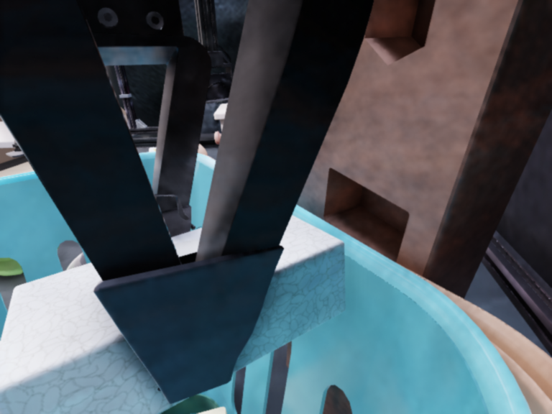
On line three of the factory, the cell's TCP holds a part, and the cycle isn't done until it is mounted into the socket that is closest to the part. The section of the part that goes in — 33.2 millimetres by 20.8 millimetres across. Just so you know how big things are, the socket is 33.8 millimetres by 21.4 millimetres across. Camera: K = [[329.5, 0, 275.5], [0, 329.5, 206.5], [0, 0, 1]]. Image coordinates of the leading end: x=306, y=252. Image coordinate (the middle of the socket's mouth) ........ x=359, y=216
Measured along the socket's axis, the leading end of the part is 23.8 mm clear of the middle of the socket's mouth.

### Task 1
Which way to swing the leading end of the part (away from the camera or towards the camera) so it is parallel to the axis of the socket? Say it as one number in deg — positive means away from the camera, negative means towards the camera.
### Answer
+0.3
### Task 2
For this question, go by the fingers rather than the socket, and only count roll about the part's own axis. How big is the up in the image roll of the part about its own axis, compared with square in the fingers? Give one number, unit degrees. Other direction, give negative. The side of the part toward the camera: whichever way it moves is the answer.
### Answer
-9.4
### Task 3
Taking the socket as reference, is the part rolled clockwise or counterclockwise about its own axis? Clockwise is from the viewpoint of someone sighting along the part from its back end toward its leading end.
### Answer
counterclockwise
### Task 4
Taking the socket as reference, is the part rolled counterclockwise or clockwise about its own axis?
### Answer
counterclockwise
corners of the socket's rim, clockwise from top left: x=329, y=166, x=410, y=213, x=393, y=271, x=323, y=218
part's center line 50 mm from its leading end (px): x=123, y=328
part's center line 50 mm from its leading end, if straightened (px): x=123, y=328
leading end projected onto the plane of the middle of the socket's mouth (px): x=366, y=227
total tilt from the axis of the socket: 0.3 degrees
